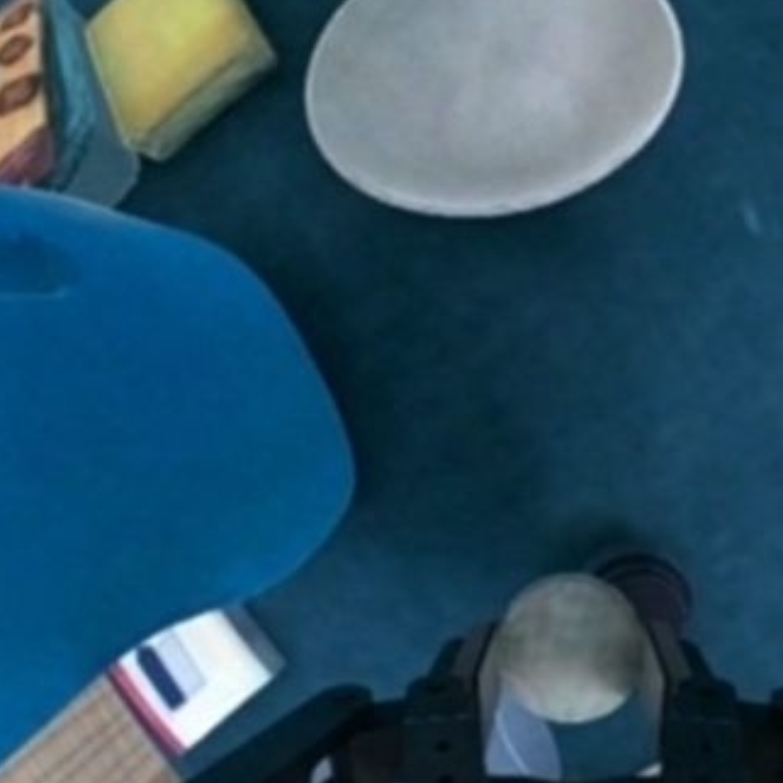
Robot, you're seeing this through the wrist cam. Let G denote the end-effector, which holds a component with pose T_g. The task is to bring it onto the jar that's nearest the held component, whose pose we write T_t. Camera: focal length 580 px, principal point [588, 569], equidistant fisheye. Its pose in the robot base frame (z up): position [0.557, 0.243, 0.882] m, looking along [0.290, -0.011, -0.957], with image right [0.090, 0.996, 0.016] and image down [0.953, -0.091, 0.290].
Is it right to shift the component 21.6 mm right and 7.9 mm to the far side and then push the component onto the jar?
No. Tilt the component's rear end 8.3 deg to the far side, pivoting on its leading end. Then make that move, and guide it straight on.

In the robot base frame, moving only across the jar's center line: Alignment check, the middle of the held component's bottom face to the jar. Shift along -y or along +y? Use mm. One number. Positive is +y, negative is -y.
21.8

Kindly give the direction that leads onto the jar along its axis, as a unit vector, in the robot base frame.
[0.00, 0.00, -1.00]

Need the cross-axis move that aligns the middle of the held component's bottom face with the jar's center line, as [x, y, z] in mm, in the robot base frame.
[7.1, 21.8, 0.0]

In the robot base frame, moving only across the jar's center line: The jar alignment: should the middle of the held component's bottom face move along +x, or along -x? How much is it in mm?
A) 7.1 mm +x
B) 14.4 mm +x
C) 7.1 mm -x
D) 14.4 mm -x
A
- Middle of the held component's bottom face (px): [570, 643]
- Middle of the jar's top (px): [639, 620]
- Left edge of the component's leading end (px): [500, 651]
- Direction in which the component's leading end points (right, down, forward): [-0.03, -0.15, 0.99]
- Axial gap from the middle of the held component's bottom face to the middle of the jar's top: 29.3 mm
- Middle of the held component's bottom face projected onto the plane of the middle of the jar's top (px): [571, 606]
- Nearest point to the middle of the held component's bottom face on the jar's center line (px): [649, 658]
